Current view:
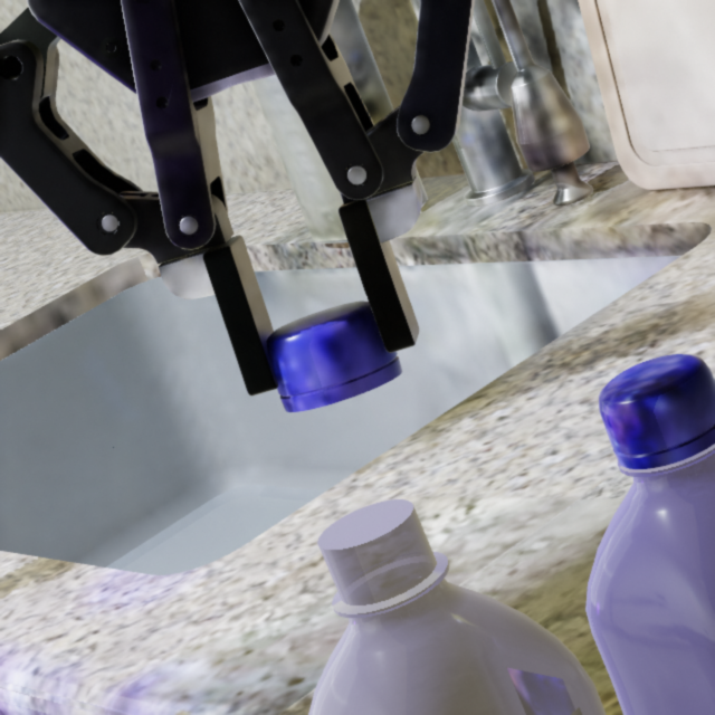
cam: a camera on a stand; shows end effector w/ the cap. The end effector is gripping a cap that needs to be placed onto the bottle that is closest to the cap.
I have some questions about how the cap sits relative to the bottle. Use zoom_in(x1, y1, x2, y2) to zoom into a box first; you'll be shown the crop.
zoom_in(200, 220, 570, 590)
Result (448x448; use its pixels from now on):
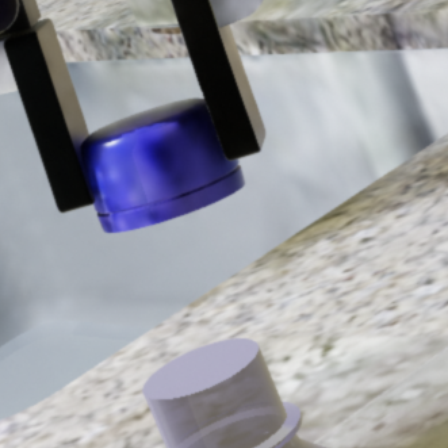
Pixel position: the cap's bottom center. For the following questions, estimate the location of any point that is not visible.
(174,206)
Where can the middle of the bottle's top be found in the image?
(200,368)
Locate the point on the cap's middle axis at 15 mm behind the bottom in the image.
(150,137)
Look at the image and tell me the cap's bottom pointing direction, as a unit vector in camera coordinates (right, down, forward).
[0.32, 0.94, 0.14]
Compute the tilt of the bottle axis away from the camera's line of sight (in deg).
70°
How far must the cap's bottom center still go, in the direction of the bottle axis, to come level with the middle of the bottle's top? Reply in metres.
0.0353 m
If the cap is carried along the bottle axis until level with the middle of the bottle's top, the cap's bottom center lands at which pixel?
(236,357)
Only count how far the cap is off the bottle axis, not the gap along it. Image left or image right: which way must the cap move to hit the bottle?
Image left
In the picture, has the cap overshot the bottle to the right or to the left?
It has overshot to the right.
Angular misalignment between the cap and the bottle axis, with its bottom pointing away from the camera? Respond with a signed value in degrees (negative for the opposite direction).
-8
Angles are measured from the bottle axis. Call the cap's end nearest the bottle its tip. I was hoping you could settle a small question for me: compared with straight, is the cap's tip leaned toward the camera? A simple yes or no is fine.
Yes
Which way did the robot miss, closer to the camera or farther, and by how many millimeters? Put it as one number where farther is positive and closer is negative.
-2.4 mm
